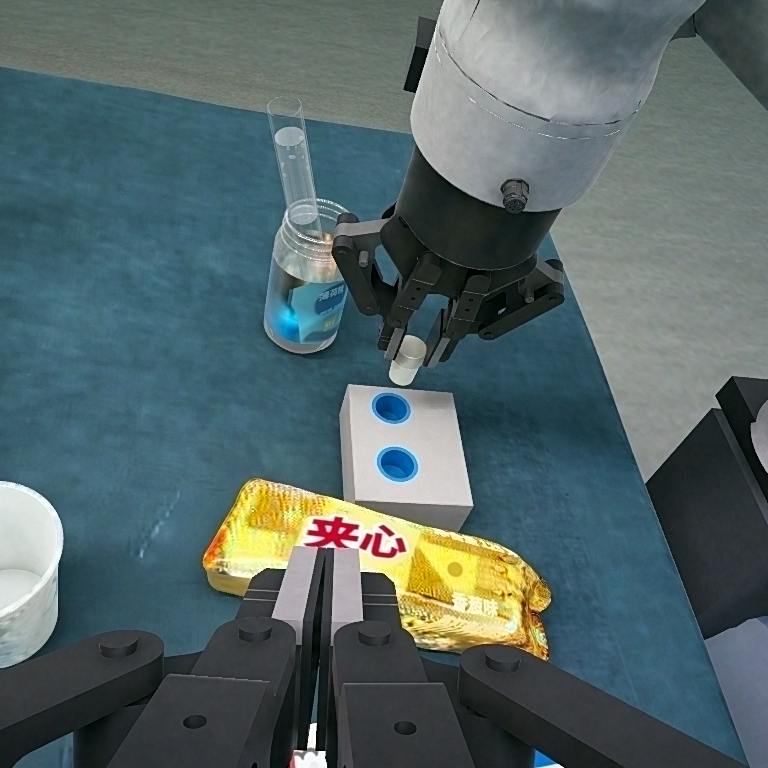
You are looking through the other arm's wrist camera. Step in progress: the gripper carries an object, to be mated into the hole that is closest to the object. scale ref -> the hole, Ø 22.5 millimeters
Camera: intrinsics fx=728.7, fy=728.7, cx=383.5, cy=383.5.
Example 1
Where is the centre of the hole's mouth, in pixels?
(391, 407)

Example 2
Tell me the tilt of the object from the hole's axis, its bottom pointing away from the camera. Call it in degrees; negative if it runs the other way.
0

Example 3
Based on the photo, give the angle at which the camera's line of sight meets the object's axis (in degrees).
44°

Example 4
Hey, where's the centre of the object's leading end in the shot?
(400, 376)

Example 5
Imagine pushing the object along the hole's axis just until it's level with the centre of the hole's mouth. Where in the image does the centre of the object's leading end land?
(390, 404)

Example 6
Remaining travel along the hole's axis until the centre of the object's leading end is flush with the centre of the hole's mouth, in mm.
29.6 mm

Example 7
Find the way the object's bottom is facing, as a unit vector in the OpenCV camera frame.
[-0.22, 0.65, 0.73]

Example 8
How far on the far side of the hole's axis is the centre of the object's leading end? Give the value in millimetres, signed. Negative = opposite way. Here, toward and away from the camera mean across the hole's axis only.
3.1

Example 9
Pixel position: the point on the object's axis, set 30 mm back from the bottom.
(411, 346)
